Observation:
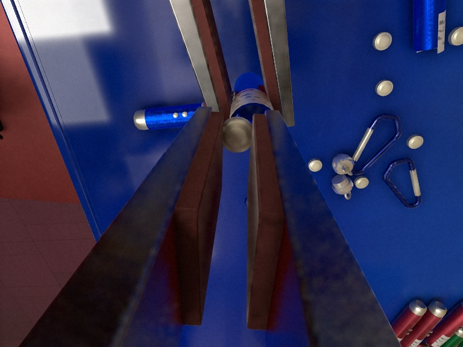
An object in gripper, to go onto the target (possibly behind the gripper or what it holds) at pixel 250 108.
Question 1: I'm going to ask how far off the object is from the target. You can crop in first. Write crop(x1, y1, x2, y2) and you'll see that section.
crop(170, 70, 270, 170)
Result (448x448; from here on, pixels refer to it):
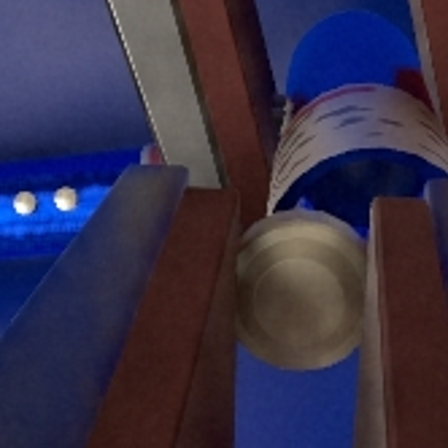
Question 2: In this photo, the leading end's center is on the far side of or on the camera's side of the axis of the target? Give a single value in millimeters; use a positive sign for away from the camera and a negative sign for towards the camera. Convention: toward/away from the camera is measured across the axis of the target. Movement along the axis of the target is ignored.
-0.5
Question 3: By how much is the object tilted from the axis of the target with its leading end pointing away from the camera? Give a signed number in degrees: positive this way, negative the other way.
3
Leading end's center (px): (301, 282)
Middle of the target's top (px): (359, 175)
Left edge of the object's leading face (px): (225, 282)
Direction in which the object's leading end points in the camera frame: [0.05, -0.44, 0.90]
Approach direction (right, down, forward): [0.04, -0.49, 0.87]
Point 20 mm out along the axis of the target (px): (365, 269)
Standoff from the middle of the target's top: 23.3 mm
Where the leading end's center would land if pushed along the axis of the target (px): (308, 169)
